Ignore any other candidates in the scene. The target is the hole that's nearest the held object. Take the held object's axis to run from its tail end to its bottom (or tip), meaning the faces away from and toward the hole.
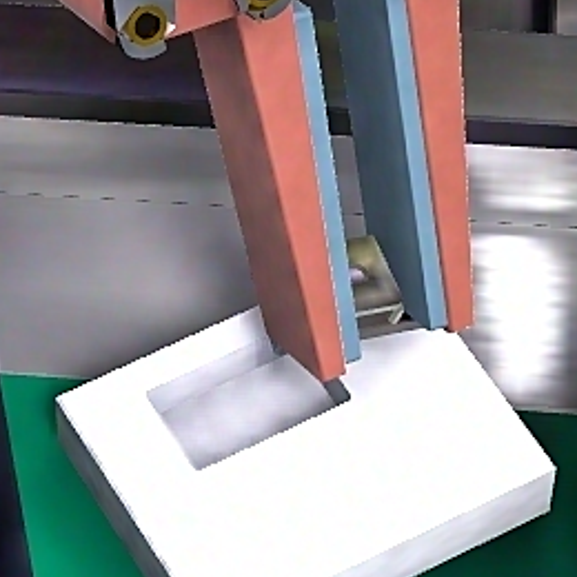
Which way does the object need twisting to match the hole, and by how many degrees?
Counterclockwise, 13°
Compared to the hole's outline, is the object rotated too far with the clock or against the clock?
with
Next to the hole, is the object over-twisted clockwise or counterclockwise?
clockwise
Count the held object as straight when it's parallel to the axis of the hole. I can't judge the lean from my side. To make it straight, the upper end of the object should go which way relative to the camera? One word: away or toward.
away
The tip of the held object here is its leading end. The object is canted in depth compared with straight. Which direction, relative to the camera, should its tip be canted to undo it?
Toward the camera
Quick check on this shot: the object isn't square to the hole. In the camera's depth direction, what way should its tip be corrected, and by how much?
Toward the camera, 13°
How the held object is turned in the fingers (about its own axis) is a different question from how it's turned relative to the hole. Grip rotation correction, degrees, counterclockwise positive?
+9°
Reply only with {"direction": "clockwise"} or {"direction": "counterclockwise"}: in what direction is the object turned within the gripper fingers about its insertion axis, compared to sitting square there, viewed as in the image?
{"direction": "clockwise"}
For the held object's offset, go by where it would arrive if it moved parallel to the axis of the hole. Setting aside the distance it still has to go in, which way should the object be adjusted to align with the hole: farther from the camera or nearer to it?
Nearer
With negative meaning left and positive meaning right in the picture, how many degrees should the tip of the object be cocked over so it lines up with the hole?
11°
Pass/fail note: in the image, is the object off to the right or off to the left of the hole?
Off to the right
